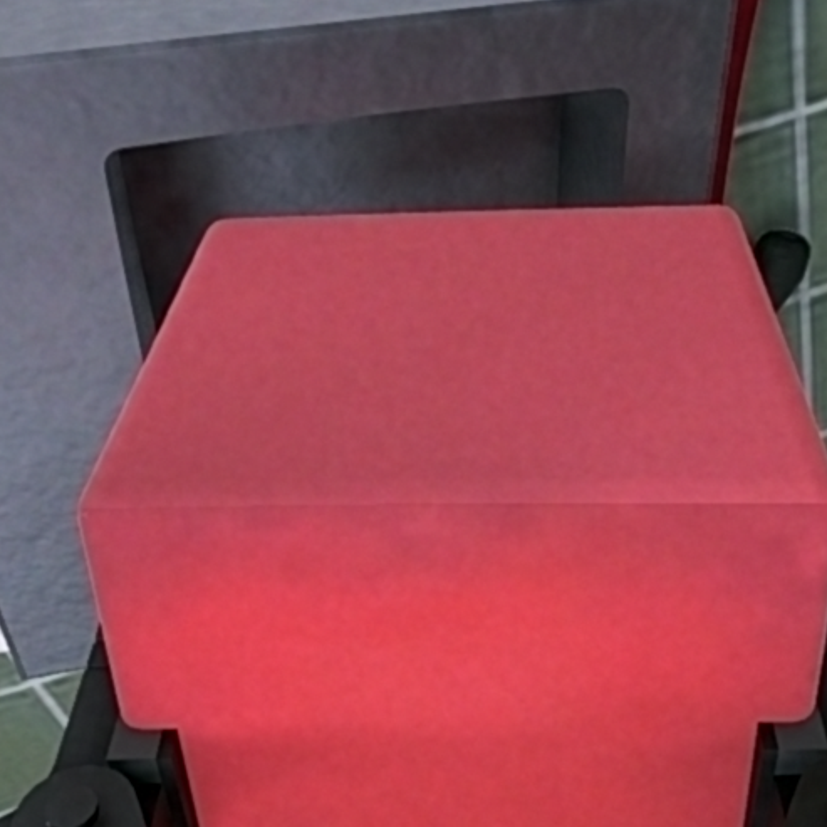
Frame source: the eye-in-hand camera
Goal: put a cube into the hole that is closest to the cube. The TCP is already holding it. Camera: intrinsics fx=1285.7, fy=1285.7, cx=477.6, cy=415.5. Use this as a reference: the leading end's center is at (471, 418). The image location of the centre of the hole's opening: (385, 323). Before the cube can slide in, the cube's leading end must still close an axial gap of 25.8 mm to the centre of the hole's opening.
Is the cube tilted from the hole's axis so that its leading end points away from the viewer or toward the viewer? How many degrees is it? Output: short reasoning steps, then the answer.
If it were straight, the cube would be seen about 44° from end-on
It's seen about 34° from end-on
Its back end leans 44 - 34 = 10° toward the viewer, so its leading end points away from the viewer
Answer: Away, 10°

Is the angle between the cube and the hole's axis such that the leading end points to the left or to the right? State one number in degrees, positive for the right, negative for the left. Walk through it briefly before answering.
Leading end at (471, 418)
50 mm back along its center line: (469, 657)
If it were straight, that would be at (562, 687)
The difference has a component of 80.2 px to the left
At about 8.34 px/mm, that's 80.2 / 8.34 = 9.6 mm
Its back end leans asin(9.6 / 50) = 11° that way, so its leading end points to the right
Answer: +11

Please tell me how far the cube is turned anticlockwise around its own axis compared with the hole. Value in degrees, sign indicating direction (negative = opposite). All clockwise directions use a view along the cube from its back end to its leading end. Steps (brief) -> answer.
Across its leading end, its midline runs from (232, 421) to (711, 415)
Matched to the hole, that would run from (232, 422) to (711, 414)
So it's rolled about 0°
Answer: 0

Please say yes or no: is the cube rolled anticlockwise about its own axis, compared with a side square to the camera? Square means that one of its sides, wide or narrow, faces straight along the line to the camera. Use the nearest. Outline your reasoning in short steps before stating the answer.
Across its leading end, its midline runs from (232, 421) to (711, 415)
Square to the camera, that would run from (231, 415) to (710, 421)
So it's rolled about 2° anticlockwise
Answer: Yes
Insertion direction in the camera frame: [-0.23, -0.66, 0.72]
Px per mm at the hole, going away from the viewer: 4.8
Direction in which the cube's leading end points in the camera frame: [0.00, -0.56, 0.83]
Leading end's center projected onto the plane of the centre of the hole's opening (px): (436, 315)
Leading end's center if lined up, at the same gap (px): (415, 428)
